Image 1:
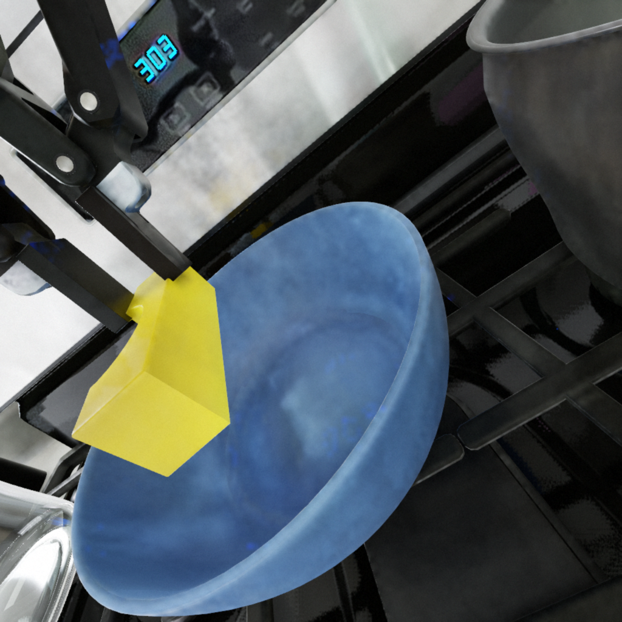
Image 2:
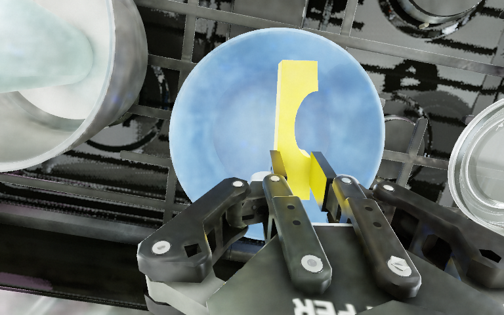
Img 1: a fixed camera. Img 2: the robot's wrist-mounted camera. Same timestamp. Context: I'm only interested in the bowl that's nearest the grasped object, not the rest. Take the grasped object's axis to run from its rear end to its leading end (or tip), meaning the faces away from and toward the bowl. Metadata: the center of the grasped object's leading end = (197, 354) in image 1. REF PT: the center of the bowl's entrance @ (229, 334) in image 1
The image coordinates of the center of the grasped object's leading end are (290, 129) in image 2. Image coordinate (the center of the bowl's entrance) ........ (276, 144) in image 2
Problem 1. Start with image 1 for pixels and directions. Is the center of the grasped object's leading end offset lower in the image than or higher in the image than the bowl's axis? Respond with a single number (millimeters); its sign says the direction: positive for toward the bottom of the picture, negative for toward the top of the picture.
13
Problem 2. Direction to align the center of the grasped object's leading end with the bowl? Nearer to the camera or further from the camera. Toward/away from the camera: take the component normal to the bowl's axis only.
further
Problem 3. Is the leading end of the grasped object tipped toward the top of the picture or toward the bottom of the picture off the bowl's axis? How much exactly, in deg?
0.4° up
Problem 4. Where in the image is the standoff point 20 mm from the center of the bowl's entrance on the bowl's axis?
(193, 304)
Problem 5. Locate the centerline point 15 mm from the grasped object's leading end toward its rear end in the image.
(163, 330)
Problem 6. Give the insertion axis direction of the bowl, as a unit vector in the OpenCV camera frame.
[0.57, 0.63, 0.53]
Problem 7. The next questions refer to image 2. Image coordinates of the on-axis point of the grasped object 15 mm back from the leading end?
(294, 132)
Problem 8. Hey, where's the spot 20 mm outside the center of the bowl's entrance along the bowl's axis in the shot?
(279, 150)
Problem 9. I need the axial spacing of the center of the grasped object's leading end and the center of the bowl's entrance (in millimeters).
9
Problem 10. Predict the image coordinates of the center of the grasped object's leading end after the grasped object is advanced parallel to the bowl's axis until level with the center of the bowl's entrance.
(289, 127)
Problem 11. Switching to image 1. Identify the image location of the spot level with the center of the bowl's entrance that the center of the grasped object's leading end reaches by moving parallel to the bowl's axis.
(215, 367)
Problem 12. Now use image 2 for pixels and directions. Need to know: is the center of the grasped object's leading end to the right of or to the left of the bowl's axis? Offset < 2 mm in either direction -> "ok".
right
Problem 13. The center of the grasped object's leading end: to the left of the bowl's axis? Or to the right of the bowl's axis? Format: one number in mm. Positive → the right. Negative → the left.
9
